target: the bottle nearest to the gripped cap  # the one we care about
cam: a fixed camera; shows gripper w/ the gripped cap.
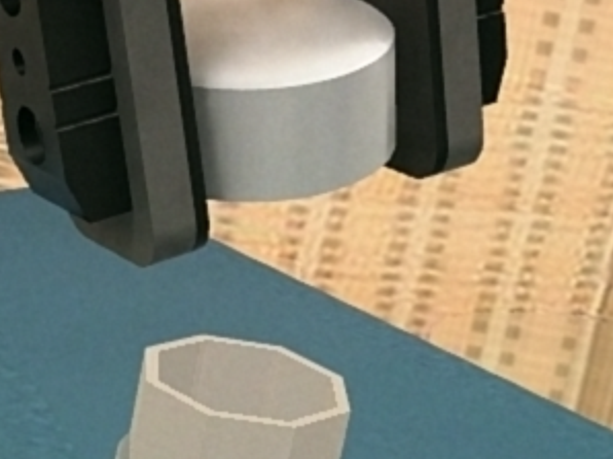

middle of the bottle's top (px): (246, 379)
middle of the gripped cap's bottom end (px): (260, 142)
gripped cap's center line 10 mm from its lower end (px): (257, 60)
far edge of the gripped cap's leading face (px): (267, 90)
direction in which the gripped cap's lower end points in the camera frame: [0.02, 0.91, 0.42]
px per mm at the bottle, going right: 8.8
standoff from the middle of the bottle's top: 26.4 mm
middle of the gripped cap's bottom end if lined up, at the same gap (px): (290, 160)
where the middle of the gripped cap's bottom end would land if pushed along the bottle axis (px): (218, 357)
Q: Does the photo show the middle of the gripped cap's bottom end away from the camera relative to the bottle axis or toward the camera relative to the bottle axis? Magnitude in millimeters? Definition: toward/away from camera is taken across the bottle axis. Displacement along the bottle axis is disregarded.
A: away, 4.9 mm
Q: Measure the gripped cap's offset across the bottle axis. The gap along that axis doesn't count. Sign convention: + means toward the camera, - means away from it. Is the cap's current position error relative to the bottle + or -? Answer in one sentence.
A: The error is -.
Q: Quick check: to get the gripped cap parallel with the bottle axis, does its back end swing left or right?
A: right
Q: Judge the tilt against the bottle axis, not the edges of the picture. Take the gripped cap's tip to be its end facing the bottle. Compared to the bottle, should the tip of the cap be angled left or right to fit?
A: Left.
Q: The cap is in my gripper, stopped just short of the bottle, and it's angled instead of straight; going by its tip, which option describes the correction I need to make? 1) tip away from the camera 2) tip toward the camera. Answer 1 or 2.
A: 2
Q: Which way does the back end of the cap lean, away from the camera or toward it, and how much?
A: Toward the camera, 10 degrees.
